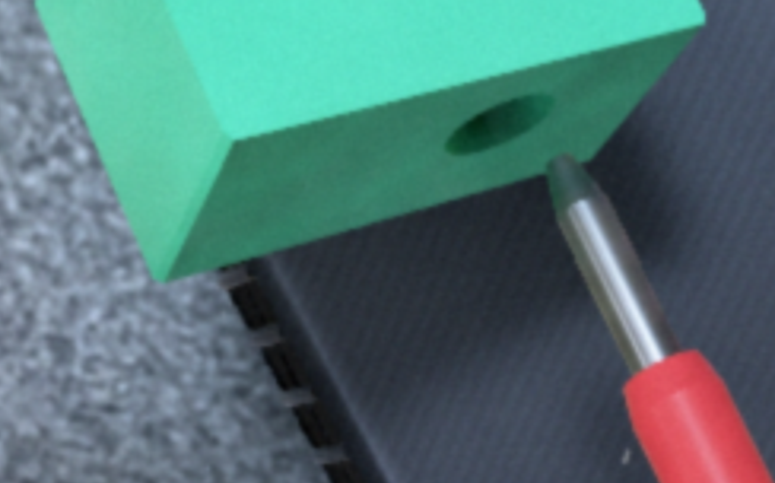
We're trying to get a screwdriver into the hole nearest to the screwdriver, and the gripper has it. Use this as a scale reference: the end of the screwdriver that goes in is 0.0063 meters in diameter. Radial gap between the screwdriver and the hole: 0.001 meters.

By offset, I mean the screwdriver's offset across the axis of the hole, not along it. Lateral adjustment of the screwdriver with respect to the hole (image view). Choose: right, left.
Left
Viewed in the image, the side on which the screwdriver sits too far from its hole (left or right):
Right
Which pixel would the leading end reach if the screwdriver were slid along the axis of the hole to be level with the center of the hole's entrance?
[529, 102]
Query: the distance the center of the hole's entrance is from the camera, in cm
13.1 cm
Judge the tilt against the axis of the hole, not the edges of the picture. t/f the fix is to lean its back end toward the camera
false
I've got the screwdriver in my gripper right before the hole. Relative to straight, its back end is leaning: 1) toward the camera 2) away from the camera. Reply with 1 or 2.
1
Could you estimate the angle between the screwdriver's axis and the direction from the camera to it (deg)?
69
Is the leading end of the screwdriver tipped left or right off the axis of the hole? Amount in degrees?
0°
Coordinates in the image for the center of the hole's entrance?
[500, 124]
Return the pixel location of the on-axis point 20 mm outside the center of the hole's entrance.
[624, 379]
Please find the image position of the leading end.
[558, 160]
